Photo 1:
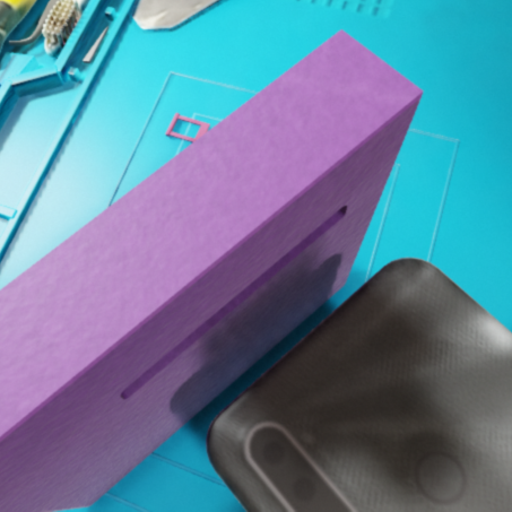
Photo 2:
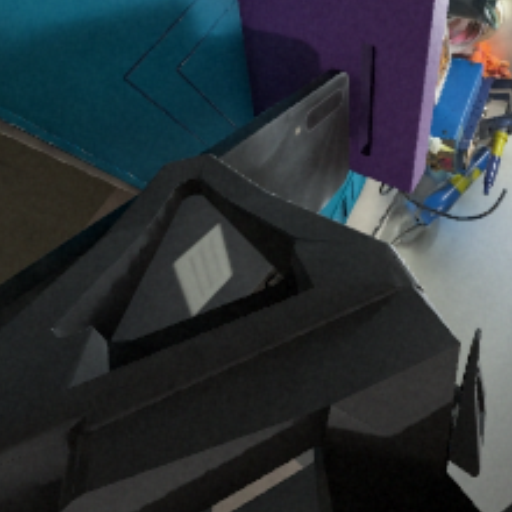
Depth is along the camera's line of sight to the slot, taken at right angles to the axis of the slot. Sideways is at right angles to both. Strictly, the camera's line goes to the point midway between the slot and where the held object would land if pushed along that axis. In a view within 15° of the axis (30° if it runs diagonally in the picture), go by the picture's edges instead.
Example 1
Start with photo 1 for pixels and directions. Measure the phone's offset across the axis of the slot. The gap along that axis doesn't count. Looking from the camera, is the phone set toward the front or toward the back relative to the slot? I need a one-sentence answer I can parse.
It is set toward the back.
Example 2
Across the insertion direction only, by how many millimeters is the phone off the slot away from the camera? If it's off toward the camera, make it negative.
+6.0 mm
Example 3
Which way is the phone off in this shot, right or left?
It's off to the right.
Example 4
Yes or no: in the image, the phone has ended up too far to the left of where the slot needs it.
No
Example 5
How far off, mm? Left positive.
-5.3 mm
